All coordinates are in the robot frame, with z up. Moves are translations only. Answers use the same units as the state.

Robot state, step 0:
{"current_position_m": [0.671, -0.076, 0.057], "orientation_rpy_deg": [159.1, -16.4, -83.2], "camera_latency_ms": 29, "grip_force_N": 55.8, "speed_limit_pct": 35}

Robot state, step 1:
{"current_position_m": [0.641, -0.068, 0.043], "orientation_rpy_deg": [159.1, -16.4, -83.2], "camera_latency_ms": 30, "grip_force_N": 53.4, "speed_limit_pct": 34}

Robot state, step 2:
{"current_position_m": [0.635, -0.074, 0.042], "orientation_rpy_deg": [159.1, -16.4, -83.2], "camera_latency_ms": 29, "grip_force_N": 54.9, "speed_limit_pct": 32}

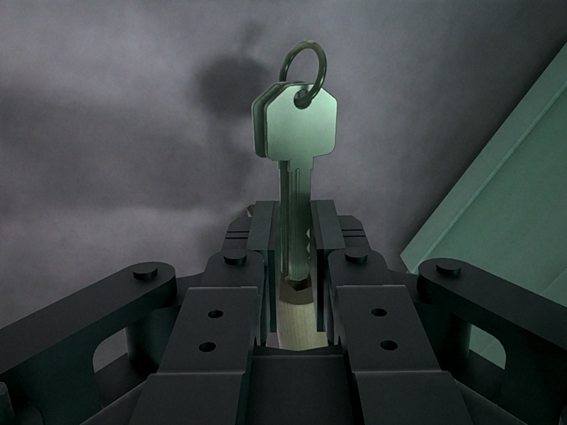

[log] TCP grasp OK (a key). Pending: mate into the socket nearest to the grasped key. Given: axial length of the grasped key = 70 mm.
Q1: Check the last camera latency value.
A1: 29 ms
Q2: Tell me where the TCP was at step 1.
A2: [0.641, -0.068, 0.043]
